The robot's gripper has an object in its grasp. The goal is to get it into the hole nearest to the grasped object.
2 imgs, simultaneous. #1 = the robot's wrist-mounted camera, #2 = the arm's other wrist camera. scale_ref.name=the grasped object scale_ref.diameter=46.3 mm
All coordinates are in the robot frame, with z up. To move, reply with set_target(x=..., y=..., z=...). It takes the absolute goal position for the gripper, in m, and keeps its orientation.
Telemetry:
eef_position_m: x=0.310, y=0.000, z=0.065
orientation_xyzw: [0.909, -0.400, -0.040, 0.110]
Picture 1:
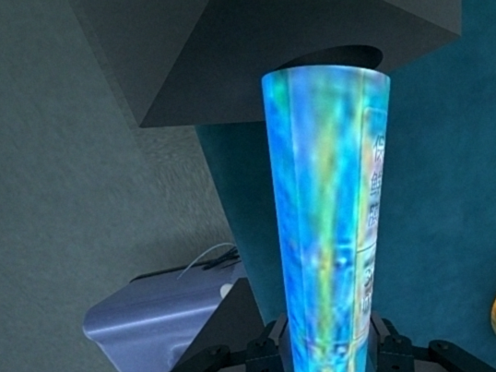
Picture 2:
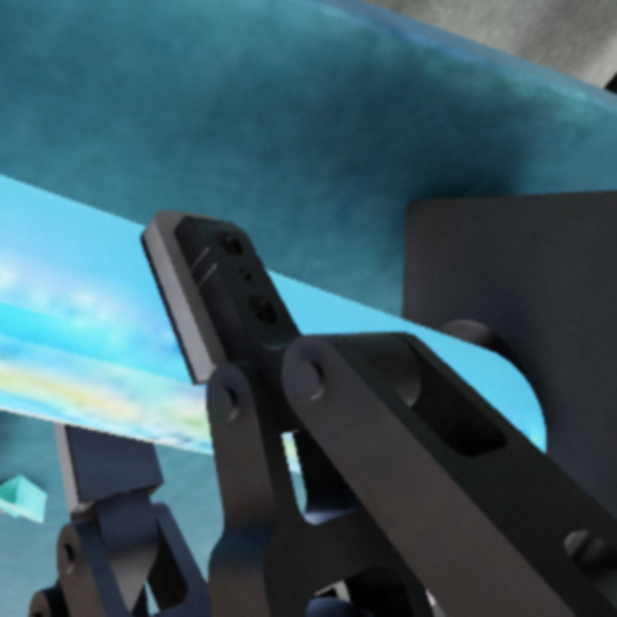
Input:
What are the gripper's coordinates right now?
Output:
x=0.310, y=0.000, z=0.065
